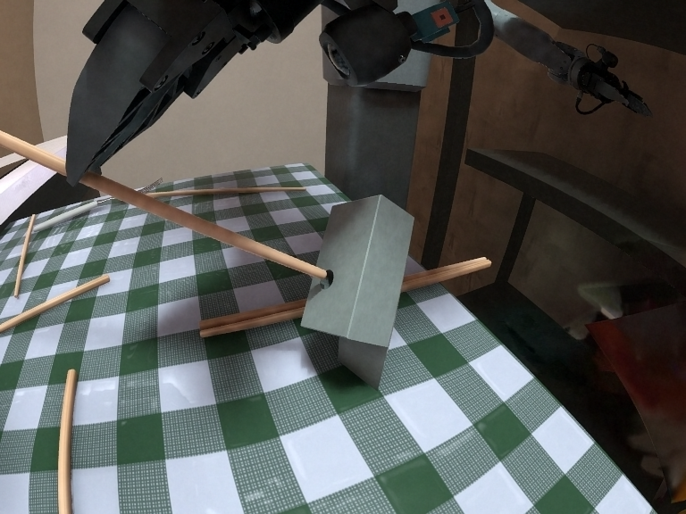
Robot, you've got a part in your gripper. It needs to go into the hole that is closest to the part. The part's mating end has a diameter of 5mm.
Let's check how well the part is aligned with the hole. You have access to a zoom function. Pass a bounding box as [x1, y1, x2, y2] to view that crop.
[250, 230, 350, 330]
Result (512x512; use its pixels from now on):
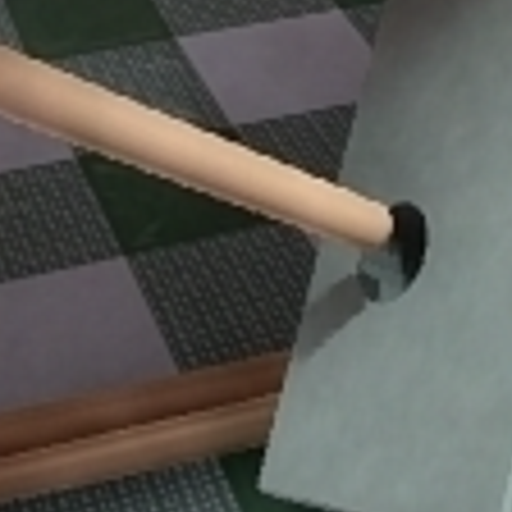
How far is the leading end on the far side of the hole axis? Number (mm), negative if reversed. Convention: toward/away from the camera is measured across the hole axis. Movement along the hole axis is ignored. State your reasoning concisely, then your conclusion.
Leading end at [385, 232], hole at [392, 253]
Gap along the axis ≈ 2.5 mm
Pushed straight in, it lands at [406, 240]
Its miss has a component of 8.9 px closer to the camera
Scale that way ≈ 6.55 px/mm
Offset = 8.9 / 6.55 = 1.4 mm
=> -1.4
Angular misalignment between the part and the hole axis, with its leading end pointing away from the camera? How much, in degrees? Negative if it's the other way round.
-15
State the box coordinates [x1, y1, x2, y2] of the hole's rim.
[358, 202, 427, 304]
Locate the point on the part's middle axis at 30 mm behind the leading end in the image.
[72, 109]
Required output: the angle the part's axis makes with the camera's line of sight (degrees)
69 degrees
